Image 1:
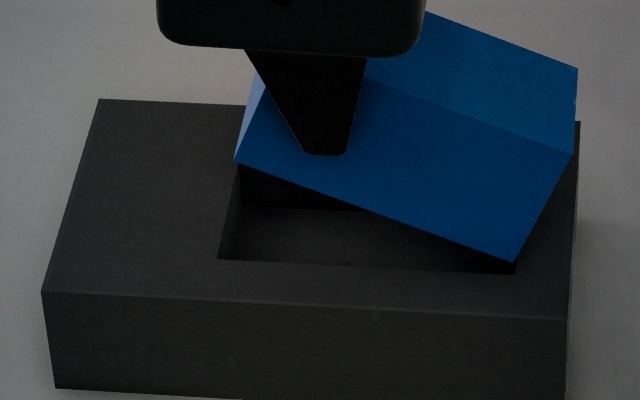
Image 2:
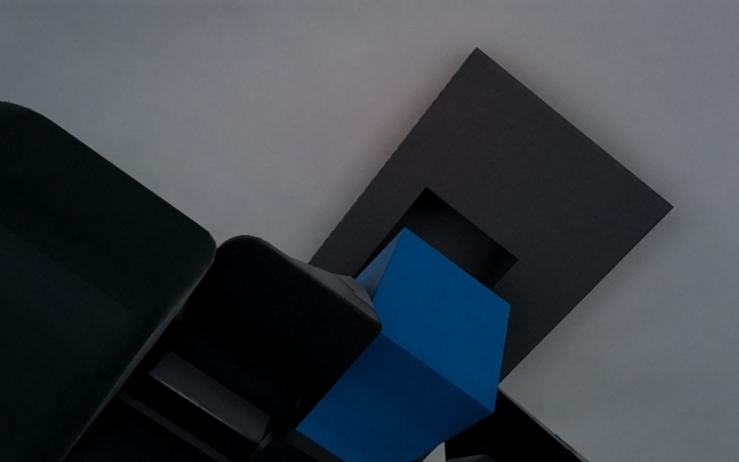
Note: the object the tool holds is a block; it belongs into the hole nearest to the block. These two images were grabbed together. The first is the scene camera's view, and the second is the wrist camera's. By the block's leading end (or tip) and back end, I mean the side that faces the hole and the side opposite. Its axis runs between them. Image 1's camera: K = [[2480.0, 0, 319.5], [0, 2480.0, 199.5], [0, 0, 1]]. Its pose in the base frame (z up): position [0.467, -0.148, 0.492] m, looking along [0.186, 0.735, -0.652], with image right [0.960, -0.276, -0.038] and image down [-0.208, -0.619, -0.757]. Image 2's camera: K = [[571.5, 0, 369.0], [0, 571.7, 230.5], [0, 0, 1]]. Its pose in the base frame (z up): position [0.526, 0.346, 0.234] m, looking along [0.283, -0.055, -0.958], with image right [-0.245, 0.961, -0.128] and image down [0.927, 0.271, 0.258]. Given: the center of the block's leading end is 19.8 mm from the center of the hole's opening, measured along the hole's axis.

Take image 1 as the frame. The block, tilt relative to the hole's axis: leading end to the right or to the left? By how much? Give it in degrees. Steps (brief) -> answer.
Leading end at (381, 168)
30 mm back along its center line: (421, 85)
If it were straight, that would be at (378, 81)
The difference has a component of 42.9 px to the right
At about 3.78 px/mm, that's 42.9 / 3.78 = 11.3 mm
Its back end leans asin(11.3 / 30) = 22° that way, so its leading end points to the left
=> 22° left
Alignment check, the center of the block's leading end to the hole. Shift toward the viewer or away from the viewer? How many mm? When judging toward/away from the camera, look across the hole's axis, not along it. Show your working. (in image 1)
Image 1: leading end at (381, 168), hole at (372, 217)
Image 2: leading end at (385, 331), hole at (400, 306)
Let g be the gap along the axis, d the offset away from image 1's camera, and s the offset to the right in image 1
s ≈ 2.8 mm
In image 1 it looks 13.1 mm out along the axis: 0.75 g + 0.66 d = 13.1
In image 2 it looks -3.5 mm across the axis (right is positive): 0.94 d - 0.35 s = -3.5
Solving: g = 19.8 mm, d = -2.7 mm
=> 2.7 mm away
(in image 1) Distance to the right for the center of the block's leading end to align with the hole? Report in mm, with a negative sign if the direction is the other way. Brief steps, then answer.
Leading end at (381, 168), hole at (372, 217)
Gap along the axis ≈ 19.8 mm
Pushed straight in, it lands at (382, 223)
Its miss has a component of 10.0 px to the right
Scale that way ≈ 3.6 px/mm
Offset = 10.0 / 3.6 = 2.8 mm
=> -2.8
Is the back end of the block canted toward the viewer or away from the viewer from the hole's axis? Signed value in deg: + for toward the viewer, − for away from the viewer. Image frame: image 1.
-1
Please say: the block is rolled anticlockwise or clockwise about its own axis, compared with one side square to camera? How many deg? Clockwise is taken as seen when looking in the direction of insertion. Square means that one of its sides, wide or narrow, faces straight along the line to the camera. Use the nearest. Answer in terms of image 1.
10° anticlockwise
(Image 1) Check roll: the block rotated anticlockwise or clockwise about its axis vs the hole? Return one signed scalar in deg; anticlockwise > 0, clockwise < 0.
0
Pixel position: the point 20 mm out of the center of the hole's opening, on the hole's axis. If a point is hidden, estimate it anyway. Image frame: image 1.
(370, 161)
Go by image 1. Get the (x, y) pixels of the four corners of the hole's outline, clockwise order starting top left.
(238, 162), (524, 176), (515, 275), (216, 259)
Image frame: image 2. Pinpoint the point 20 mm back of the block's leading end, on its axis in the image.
(367, 376)
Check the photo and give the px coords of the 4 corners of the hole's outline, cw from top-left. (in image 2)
(426, 186), (518, 259), (377, 412), (293, 349)
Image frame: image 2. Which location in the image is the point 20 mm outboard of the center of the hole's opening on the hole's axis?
(396, 329)
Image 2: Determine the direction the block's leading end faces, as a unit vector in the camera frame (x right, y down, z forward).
[0.29, -0.56, 0.78]
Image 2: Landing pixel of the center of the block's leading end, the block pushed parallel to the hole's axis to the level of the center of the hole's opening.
(390, 308)
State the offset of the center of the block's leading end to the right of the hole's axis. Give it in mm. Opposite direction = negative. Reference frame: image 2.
-3.5
